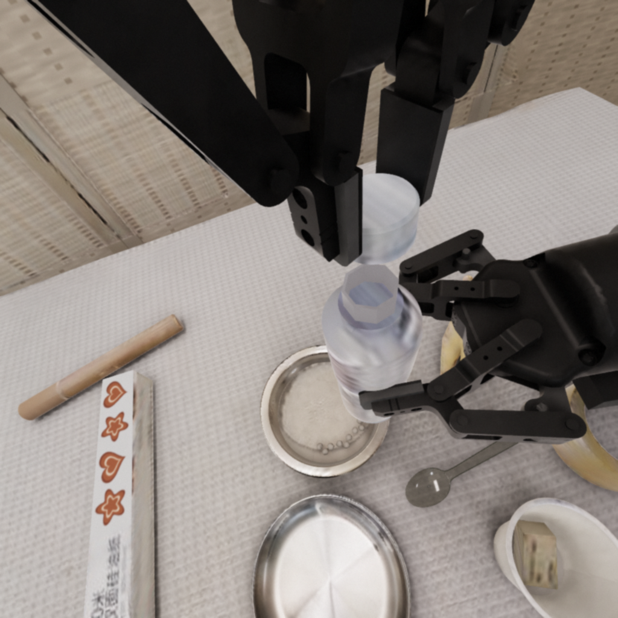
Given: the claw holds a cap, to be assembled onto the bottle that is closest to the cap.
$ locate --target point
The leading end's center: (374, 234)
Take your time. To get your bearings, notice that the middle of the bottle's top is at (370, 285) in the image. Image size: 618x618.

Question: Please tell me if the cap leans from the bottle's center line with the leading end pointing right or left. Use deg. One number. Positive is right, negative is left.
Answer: 2
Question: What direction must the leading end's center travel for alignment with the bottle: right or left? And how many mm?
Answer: left, 1.5 mm
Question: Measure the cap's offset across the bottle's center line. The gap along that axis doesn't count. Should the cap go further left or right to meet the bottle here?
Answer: left
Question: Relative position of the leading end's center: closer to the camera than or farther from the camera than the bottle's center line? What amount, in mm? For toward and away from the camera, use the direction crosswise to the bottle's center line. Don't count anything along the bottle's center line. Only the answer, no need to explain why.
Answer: farther, 6.6 mm
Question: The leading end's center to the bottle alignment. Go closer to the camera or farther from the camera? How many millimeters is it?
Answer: closer, 6.6 mm
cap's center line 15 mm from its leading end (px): (373, 202)
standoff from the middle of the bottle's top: 25.6 mm
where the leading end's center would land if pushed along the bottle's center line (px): (373, 273)
